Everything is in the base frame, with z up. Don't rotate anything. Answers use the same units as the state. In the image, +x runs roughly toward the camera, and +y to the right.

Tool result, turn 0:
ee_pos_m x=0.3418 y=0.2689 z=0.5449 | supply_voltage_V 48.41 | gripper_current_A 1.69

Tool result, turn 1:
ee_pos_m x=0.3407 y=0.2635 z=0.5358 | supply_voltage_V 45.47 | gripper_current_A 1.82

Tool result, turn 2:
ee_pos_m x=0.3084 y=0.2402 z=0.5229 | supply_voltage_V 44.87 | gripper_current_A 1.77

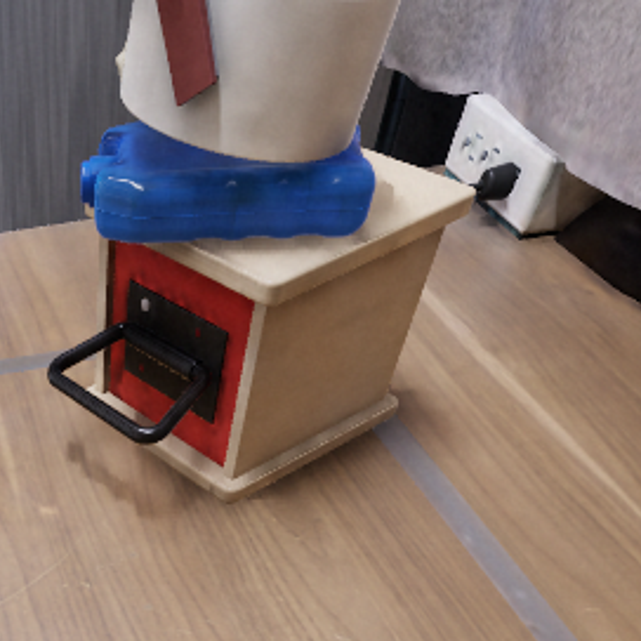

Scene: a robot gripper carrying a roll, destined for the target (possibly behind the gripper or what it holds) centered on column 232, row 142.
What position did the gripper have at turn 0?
x=0.3418 y=0.2689 z=0.5449

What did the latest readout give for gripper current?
1.77 A
